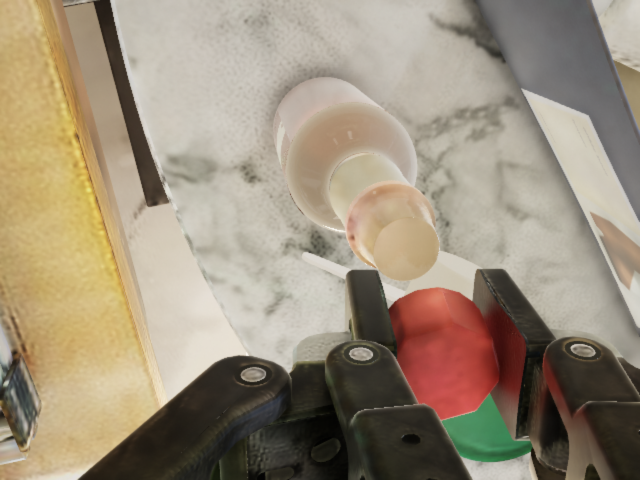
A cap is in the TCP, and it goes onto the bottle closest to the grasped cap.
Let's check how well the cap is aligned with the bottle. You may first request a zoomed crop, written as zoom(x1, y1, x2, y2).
zoom(310, 150, 600, 440)
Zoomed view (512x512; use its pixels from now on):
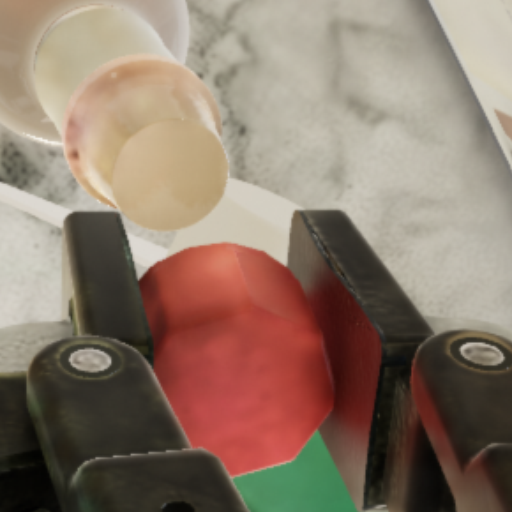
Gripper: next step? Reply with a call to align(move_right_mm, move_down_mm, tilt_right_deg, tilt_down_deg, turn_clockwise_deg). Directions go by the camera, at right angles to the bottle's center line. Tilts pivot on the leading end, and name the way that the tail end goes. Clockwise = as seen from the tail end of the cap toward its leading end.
align(2.7, -7.2, 5, -7, 0)
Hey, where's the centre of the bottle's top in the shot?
(170, 176)
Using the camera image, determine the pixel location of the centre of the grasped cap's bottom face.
(211, 326)
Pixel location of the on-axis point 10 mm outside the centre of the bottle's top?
(186, 200)
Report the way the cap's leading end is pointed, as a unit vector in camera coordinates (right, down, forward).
[-0.04, -0.45, 0.89]
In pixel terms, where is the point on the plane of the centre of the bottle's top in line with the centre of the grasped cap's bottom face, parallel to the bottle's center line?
(151, 222)
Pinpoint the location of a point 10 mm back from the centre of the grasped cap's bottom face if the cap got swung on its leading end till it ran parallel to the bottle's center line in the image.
(233, 365)
